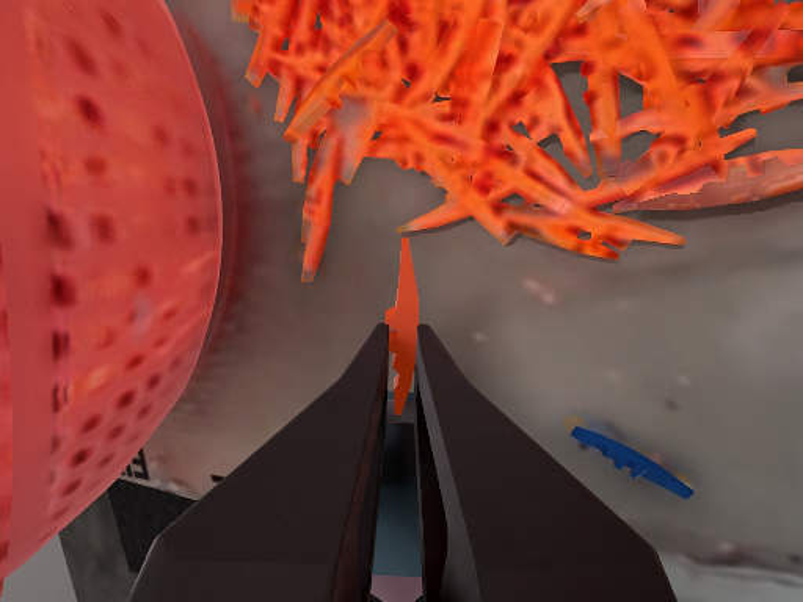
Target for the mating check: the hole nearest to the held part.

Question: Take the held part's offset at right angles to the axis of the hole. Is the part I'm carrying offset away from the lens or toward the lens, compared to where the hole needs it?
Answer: It's offset toward the lens.
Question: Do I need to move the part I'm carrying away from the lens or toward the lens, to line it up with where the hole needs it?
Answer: I need to move it away from the lens.
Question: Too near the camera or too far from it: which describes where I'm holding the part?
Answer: Too near the camera.
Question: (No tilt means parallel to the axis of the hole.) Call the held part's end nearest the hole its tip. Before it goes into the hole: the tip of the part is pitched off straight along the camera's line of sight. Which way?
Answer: Toward the lens
